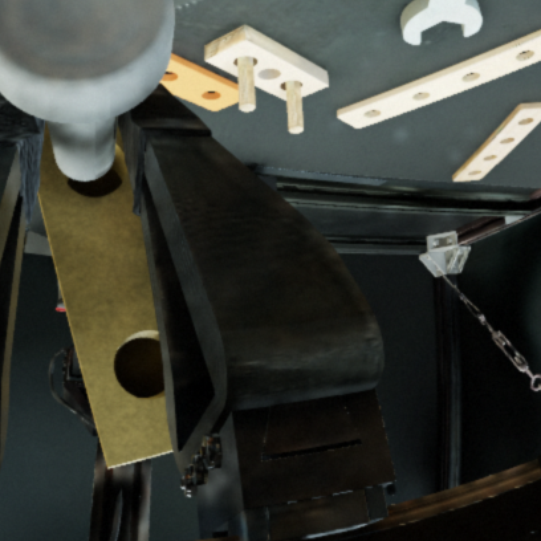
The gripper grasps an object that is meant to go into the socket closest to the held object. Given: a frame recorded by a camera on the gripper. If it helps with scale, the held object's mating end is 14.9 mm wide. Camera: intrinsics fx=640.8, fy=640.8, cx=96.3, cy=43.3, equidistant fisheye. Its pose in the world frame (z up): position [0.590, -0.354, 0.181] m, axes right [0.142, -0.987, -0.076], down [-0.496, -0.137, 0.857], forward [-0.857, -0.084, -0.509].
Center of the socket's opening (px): [94, 166]
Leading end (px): [84, 154]
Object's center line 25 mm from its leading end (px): [81, 100]
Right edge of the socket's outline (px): [127, 164]
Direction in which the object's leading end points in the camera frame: [0.01, 0.57, 0.82]
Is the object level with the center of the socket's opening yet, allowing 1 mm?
No
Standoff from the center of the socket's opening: 8 mm
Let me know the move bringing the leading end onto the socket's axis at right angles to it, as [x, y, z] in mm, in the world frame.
[0.3, -2.1, -0.1]
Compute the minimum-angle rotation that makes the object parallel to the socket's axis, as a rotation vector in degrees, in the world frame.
[1, -4, -1]
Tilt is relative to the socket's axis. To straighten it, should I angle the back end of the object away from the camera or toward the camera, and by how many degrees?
Toward the camera, 4.2 degrees
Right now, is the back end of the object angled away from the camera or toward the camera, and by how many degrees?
Away from the camera, 4.2 degrees
